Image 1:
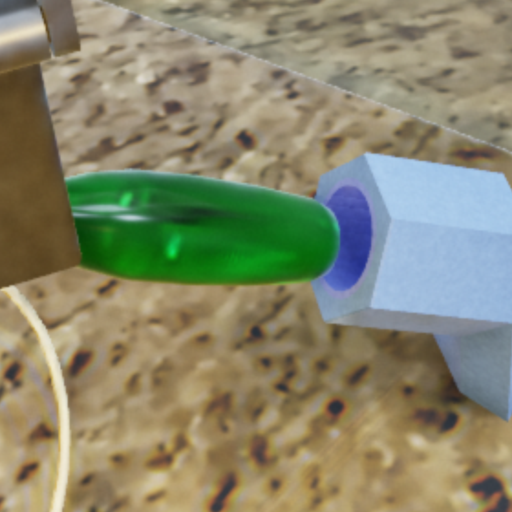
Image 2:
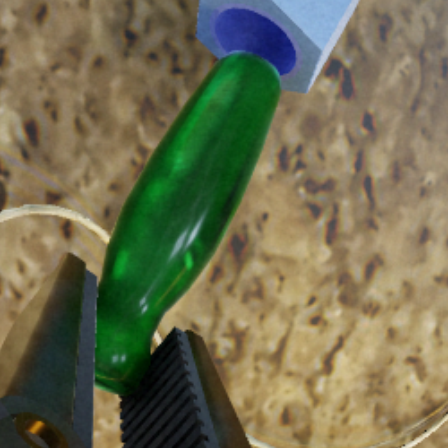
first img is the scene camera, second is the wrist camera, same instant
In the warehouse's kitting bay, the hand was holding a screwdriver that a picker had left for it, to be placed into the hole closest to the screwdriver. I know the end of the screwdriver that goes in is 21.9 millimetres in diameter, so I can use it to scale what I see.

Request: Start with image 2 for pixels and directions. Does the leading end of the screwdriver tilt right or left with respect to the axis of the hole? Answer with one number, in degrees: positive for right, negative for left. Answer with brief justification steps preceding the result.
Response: Leading end at (254, 67)
50 mm back along its center line: (166, 234)
If it were straight, that would be at (147, 224)
The difference has a component of 21.4 px right
At about 4.55 px/mm, that's 21.4 / 4.55 = 4.7 mm
Its tail end leans asin(4.7 / 50) = 5° that way, so its leading end points left
So: -5
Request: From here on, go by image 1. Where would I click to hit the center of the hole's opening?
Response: (344, 238)
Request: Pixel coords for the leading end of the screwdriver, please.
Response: (325, 242)
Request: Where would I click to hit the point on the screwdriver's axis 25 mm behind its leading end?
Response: (230, 233)
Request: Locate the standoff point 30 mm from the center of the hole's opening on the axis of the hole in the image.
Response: (225, 223)
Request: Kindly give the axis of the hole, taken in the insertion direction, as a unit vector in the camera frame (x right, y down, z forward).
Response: [0.91, 0.16, 0.38]
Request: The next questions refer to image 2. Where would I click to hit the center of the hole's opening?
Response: (254, 43)
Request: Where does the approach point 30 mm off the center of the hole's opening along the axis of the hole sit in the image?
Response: (196, 128)
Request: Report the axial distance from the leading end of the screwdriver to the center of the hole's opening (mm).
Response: 6.3
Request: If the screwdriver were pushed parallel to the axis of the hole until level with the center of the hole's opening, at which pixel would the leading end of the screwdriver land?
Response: (265, 50)
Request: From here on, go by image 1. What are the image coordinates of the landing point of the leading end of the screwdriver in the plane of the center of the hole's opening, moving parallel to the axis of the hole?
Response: (349, 245)
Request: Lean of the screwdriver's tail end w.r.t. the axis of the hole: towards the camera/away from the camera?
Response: Towards
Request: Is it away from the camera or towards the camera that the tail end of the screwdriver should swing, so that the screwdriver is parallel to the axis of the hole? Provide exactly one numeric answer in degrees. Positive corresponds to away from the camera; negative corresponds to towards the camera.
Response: 5
